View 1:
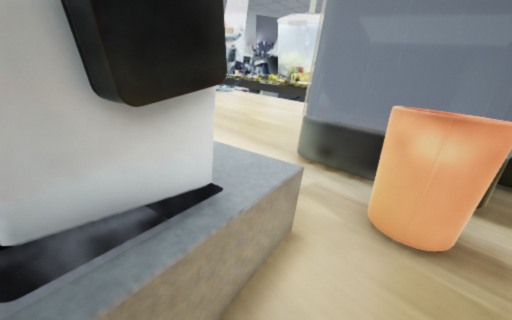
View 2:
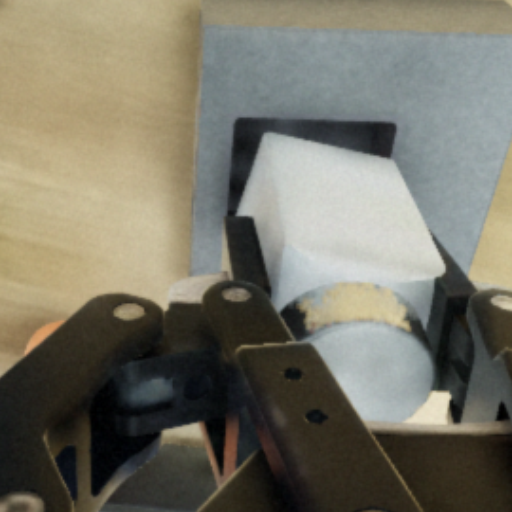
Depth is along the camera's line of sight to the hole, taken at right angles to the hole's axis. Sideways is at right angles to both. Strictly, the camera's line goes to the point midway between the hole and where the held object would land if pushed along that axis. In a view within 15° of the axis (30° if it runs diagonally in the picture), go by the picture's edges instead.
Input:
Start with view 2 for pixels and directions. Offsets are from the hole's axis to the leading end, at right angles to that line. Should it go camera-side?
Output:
Yes.
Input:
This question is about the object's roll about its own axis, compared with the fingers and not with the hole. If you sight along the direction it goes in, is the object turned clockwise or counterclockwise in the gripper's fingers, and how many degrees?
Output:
Clockwise, 12 degrees
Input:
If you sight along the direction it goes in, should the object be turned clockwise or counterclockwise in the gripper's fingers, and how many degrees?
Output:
Counterclockwise, 12 degrees
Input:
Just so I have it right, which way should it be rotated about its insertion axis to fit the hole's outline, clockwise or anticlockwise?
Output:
Anticlockwise
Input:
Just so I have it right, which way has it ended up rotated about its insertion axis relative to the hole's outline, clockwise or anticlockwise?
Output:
Clockwise
